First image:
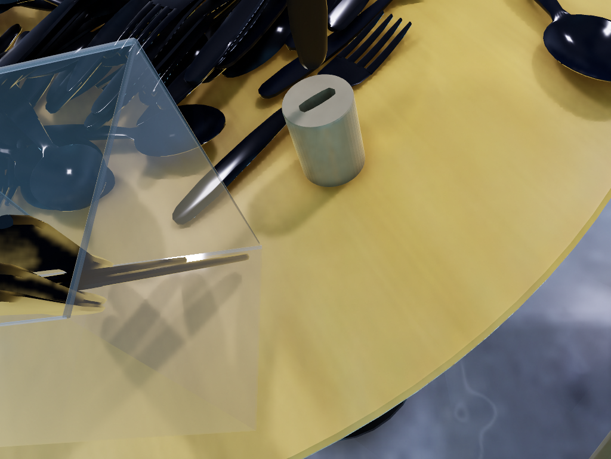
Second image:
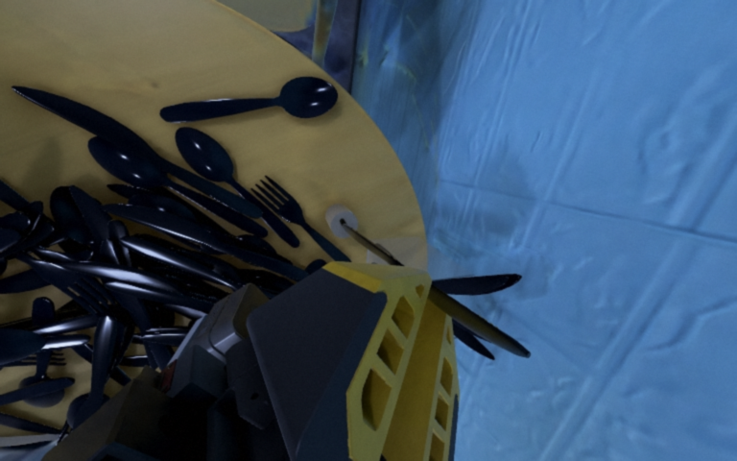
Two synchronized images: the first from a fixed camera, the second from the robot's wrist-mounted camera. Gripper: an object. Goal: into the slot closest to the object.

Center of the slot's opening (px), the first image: (317, 99)
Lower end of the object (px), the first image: (315, 65)
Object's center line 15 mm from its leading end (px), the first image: (310, 32)
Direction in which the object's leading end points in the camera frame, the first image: [0.14, 0.45, 0.88]
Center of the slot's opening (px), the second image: (344, 225)
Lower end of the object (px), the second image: (344, 227)
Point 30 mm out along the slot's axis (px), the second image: (352, 235)
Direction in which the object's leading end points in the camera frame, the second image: [-0.41, -0.24, 0.88]
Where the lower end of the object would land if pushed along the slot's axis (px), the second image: (341, 223)
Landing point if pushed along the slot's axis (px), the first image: (322, 92)

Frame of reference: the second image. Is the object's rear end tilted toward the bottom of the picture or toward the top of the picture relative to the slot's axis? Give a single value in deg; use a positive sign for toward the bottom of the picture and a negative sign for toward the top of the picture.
-4

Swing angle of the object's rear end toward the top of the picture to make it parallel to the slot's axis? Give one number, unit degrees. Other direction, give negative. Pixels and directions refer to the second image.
-4

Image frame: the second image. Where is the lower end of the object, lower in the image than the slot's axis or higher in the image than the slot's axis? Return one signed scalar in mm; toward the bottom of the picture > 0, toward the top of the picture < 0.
-2.3

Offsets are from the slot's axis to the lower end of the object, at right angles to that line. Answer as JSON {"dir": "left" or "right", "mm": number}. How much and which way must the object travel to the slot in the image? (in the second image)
{"dir": "right", "mm": 3.0}

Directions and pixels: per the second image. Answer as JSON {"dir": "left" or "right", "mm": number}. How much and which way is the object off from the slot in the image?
{"dir": "left", "mm": 3.0}

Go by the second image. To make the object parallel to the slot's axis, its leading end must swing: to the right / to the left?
Right

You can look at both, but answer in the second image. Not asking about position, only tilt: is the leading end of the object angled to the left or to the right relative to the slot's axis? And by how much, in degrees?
6 deg left
